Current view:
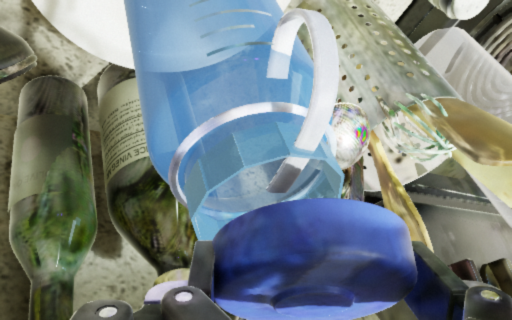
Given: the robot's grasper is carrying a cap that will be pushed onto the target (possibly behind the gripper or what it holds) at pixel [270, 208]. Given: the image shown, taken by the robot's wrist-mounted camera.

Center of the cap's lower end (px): [309, 244]
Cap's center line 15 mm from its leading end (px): [313, 283]
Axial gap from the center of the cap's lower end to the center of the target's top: 22.8 mm
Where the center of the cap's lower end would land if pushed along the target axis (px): [289, 197]
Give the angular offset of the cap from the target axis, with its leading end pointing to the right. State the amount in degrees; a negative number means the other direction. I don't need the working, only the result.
16
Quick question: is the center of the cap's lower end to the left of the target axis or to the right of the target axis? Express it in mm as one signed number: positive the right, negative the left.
9.1
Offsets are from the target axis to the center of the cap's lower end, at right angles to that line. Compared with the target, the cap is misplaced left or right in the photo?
Right
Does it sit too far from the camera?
No.
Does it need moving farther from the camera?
Yes.
